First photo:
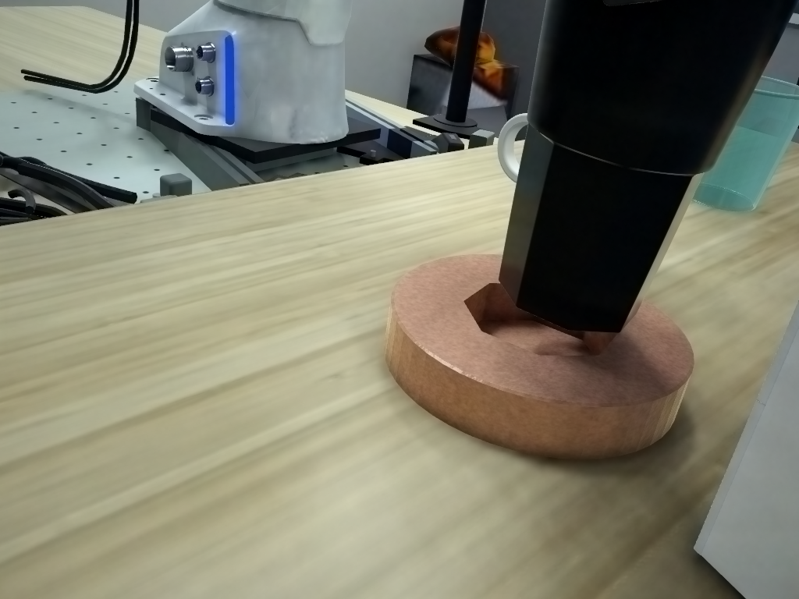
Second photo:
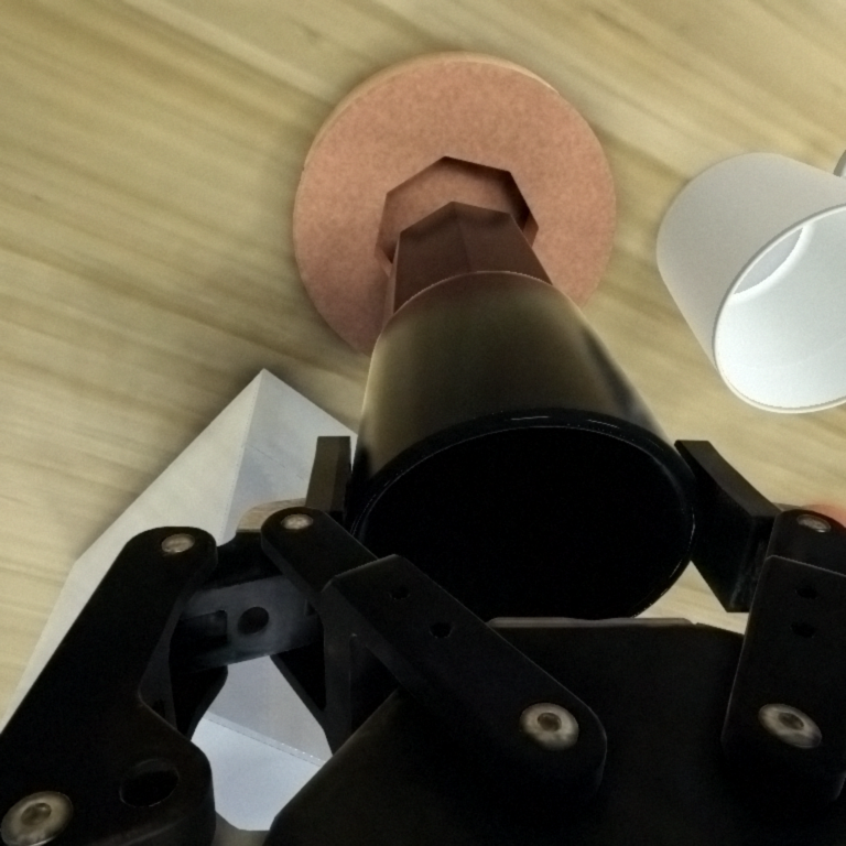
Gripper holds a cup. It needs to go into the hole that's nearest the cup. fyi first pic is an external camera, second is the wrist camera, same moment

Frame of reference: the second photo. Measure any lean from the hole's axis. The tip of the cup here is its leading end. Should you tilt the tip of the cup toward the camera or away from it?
away

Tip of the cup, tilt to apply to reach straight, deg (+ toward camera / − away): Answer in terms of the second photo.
-3°

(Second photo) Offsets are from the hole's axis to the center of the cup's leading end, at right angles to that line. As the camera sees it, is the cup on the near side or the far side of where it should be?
the far side

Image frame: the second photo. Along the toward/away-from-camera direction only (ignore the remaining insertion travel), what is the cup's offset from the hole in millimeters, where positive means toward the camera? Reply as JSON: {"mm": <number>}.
{"mm": -7.8}
